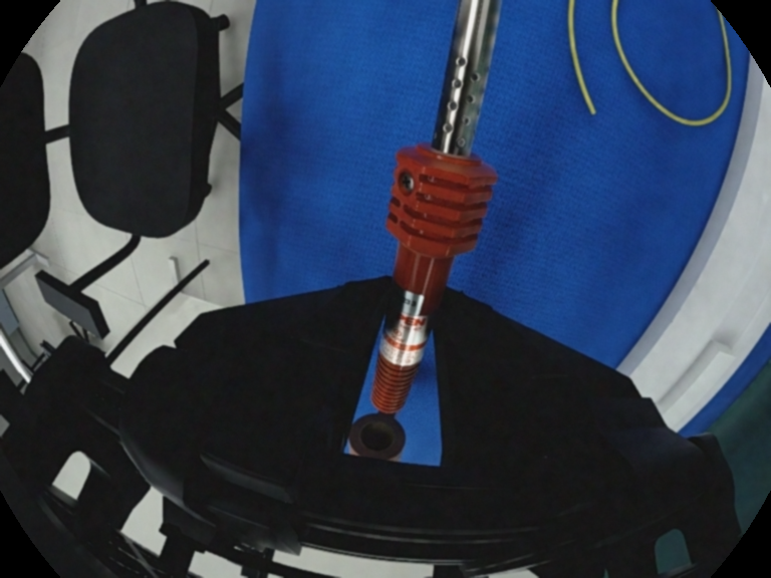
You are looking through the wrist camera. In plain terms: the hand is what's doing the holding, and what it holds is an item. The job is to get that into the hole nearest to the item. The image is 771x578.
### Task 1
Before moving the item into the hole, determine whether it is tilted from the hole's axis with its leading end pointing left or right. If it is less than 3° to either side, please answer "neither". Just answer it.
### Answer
Left
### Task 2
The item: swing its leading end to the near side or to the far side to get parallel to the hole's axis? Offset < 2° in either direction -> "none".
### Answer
Near side
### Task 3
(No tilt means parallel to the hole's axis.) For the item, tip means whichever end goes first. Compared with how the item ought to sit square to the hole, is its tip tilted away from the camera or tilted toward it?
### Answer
Away from the camera
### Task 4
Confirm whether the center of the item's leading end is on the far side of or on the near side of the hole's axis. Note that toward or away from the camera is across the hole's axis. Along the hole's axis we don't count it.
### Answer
Far side
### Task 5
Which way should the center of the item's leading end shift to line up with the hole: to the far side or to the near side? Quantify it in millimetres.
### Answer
Near side, 2.8 mm
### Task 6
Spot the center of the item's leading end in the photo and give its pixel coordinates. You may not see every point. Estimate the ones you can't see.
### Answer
(388, 398)
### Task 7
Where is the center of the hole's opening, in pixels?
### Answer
(377, 435)
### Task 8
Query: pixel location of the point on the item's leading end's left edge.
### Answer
(370, 396)
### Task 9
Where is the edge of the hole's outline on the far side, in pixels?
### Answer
(378, 422)
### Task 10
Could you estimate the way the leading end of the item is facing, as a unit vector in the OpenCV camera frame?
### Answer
[-0.13, 0.77, 0.62]
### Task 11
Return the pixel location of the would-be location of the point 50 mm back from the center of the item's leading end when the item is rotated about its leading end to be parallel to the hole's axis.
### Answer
(397, 318)
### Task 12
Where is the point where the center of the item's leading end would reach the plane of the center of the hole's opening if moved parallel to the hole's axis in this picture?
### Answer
(383, 432)
